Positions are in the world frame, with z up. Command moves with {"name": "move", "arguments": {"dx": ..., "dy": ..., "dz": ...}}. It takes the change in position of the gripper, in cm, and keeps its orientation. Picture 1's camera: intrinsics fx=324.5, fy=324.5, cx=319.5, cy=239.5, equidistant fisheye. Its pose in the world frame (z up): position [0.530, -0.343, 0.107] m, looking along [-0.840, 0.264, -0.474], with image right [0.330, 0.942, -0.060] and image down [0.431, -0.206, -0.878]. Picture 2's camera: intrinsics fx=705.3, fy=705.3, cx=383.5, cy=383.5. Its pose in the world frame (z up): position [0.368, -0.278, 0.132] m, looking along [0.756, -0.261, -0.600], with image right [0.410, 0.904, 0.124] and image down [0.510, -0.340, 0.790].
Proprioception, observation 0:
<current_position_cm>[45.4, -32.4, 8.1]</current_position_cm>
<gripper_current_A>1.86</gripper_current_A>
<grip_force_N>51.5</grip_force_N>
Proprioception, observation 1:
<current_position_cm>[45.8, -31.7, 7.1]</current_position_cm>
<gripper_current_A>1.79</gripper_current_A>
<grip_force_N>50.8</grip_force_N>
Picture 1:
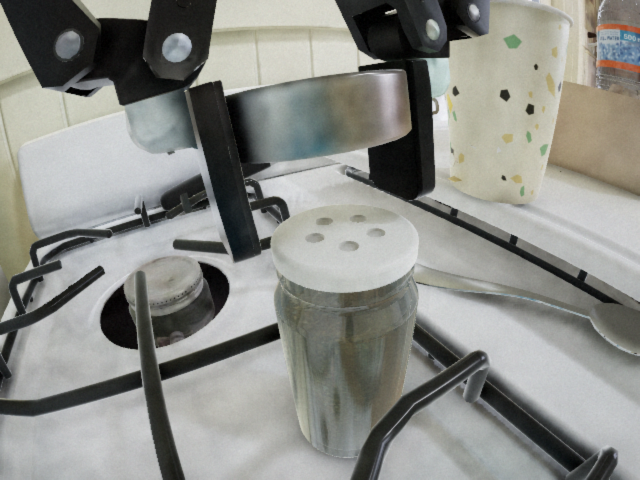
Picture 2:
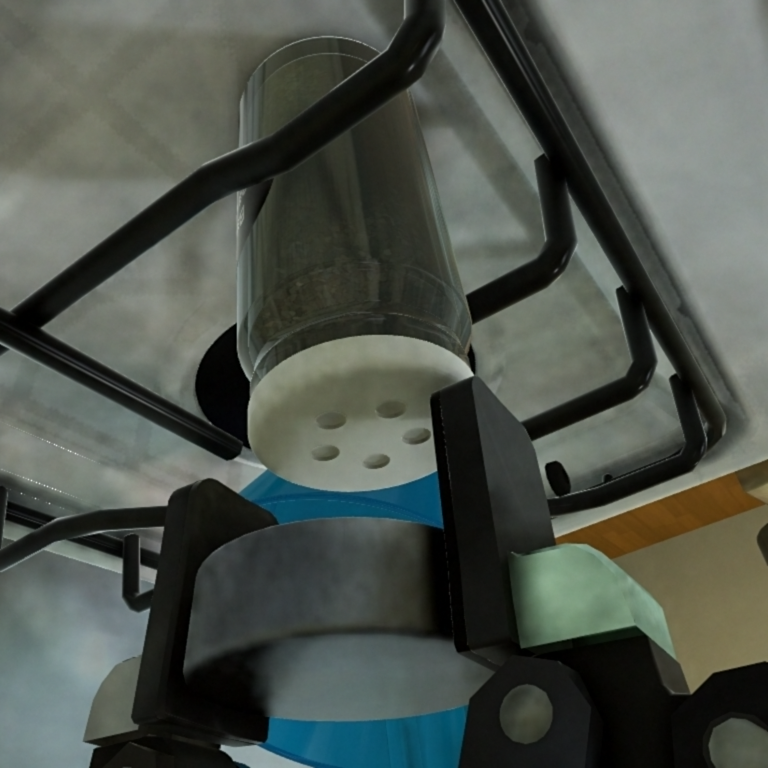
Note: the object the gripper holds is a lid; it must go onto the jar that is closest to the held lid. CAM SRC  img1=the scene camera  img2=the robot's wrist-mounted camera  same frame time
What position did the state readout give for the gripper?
[45.8, -31.7, 7.1]

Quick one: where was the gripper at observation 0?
[45.4, -32.4, 8.1]
